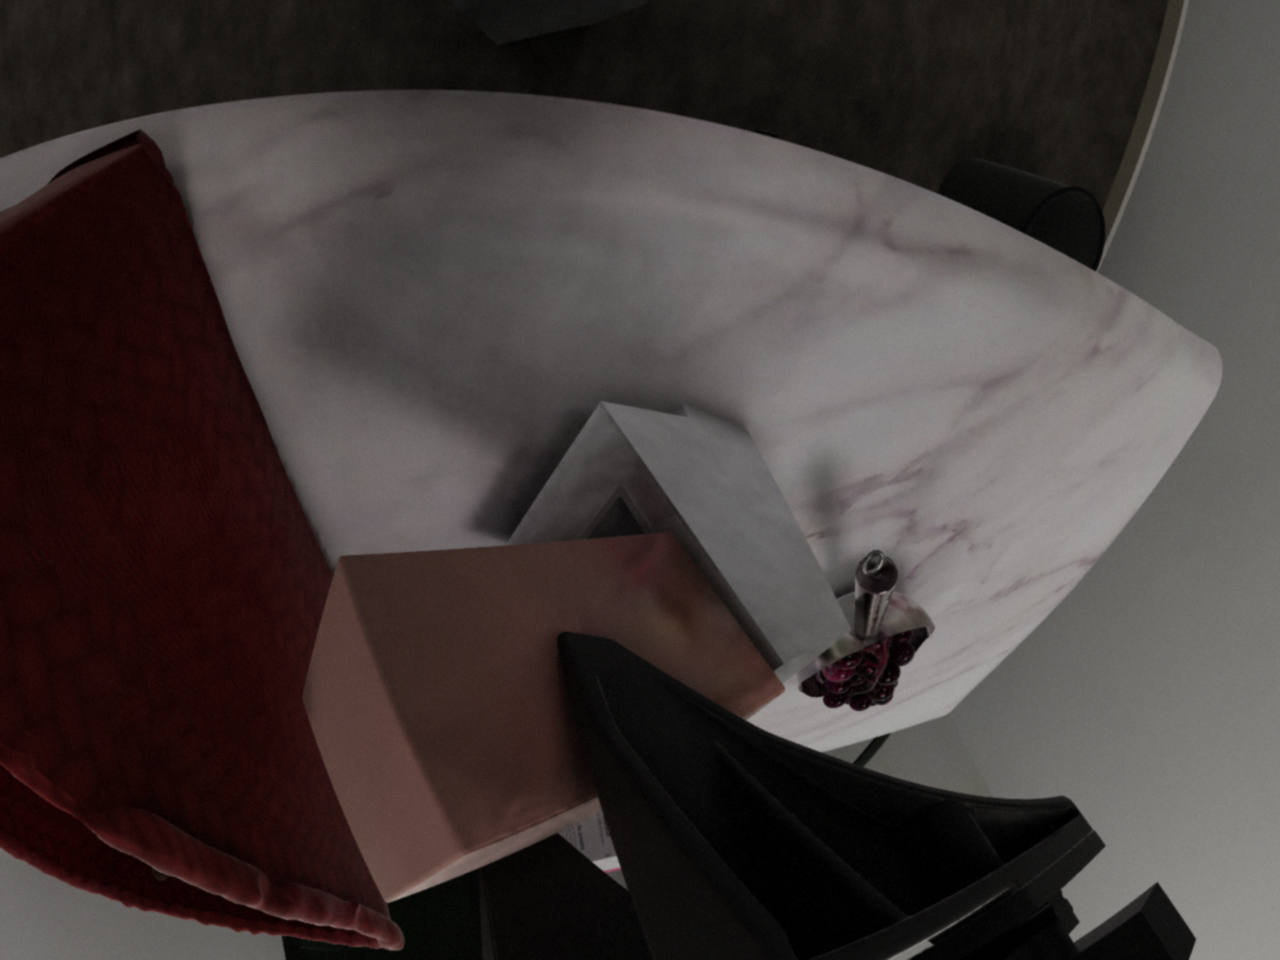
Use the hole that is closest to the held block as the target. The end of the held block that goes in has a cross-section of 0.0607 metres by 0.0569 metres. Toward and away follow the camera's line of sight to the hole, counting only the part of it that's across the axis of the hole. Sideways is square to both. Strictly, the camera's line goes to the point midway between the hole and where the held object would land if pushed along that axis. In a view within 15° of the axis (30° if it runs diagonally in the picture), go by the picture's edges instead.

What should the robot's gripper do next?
Shift the held block 17.4 mm toward the top of the picture and 19.7 mm to the far side. Then guide it straight in.

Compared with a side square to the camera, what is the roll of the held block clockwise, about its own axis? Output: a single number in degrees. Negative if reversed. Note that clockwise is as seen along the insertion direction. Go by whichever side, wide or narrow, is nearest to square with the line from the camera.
-17

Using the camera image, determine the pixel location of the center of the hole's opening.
(612,622)

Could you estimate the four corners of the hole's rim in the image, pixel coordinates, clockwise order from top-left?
(620,495), (717,644), (606,735), (536,603)

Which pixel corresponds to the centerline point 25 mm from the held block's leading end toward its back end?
(609,684)

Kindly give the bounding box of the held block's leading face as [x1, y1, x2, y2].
[574, 530, 788, 779]

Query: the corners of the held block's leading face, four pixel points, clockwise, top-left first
(672,530), (788,688), (660,779), (574,642)

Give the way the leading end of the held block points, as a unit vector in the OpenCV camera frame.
[0.66, 0.01, 0.75]

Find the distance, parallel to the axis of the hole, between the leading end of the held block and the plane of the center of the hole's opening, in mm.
1.0 mm

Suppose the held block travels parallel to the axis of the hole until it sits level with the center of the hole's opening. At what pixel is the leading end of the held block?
(668,663)

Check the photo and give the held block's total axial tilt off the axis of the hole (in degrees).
2
